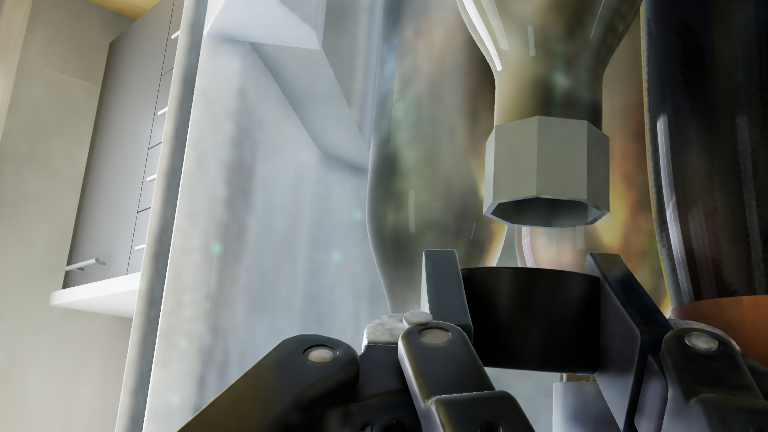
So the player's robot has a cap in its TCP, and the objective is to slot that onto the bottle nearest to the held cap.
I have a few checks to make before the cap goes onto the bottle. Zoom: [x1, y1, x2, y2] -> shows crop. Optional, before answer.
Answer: [400, 170, 650, 420]
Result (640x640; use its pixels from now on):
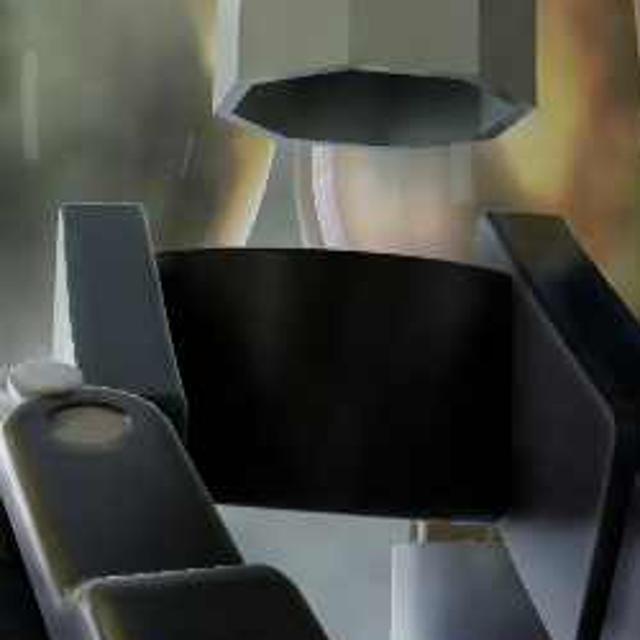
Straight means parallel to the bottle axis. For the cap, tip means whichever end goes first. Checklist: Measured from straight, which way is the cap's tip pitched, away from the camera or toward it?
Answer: The tip is pitched 5° toward the camera.
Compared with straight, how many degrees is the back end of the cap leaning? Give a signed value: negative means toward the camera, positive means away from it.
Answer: +5°
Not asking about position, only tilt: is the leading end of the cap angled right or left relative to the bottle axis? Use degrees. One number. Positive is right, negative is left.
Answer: +1
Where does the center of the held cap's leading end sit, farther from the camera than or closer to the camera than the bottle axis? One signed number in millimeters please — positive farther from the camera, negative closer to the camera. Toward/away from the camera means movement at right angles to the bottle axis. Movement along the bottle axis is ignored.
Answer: +8
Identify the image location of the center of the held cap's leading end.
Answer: (325, 267)
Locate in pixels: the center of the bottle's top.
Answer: (368, 112)
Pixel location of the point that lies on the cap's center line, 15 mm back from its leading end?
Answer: (318, 449)
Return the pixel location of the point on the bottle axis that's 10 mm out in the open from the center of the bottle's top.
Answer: (366, 233)
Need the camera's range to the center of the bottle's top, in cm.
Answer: 16.1 cm
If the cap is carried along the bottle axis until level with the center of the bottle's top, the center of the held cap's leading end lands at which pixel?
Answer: (328, 135)
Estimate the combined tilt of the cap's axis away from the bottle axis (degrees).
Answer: 6
